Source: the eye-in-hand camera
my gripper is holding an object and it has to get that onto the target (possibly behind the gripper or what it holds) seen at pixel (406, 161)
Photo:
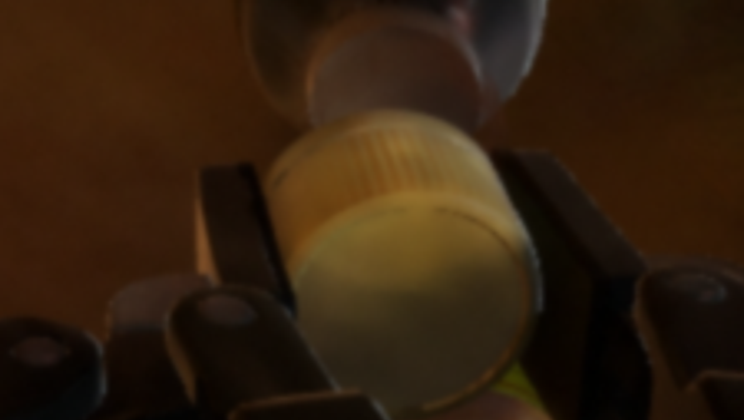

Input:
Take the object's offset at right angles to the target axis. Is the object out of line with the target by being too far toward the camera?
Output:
No
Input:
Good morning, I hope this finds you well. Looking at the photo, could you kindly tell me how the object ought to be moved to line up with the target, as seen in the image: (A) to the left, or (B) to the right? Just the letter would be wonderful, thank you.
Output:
B
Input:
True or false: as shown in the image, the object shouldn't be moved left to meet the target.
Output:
True
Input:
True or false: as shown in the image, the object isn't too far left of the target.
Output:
False
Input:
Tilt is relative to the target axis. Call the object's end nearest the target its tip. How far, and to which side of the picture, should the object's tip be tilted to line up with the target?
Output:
9° to the right
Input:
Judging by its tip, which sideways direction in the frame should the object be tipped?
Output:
Right
